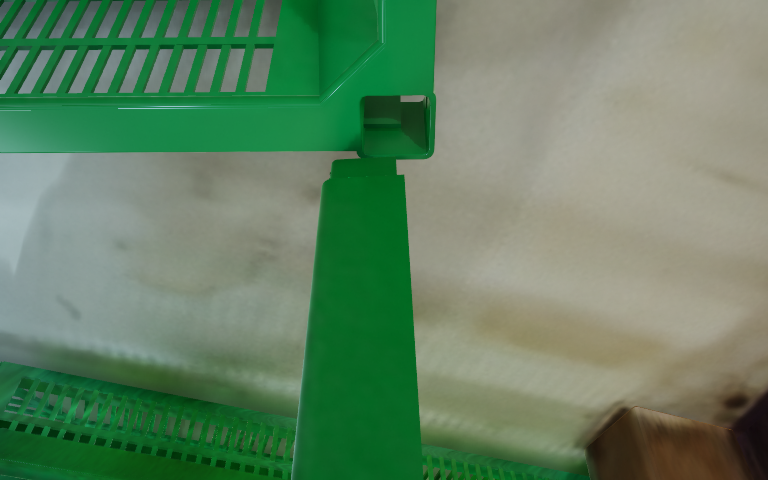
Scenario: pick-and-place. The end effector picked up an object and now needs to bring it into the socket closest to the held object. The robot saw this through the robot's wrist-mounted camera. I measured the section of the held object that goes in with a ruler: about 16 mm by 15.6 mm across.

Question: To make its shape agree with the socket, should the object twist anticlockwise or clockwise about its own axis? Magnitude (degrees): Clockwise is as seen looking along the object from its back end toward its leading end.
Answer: clockwise, 3°

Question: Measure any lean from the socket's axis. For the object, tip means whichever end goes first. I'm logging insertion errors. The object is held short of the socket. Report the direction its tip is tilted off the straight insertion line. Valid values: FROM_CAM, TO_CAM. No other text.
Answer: FROM_CAM

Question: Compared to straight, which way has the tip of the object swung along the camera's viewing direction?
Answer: Away from the camera

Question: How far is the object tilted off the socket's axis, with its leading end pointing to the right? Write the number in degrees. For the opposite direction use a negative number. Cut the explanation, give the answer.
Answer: -1

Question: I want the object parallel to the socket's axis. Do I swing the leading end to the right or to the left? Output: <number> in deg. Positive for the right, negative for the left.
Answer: 1

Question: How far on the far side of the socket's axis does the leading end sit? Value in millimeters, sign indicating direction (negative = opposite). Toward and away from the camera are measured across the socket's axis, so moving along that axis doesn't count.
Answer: 15

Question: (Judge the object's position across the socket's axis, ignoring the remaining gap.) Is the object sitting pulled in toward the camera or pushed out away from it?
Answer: Pushed out away from the camera, 15 mm.

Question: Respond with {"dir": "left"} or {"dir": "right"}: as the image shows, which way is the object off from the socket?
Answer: {"dir": "left"}

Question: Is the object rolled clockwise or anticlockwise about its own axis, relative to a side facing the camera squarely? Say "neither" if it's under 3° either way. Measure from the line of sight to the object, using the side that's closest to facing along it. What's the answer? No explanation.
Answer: anticlockwise
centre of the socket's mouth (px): (395, 126)
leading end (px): (365, 185)
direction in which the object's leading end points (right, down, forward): [-0.01, -0.61, 0.80]
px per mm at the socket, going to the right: 4.2
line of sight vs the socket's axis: 31°
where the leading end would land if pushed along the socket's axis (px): (366, 177)
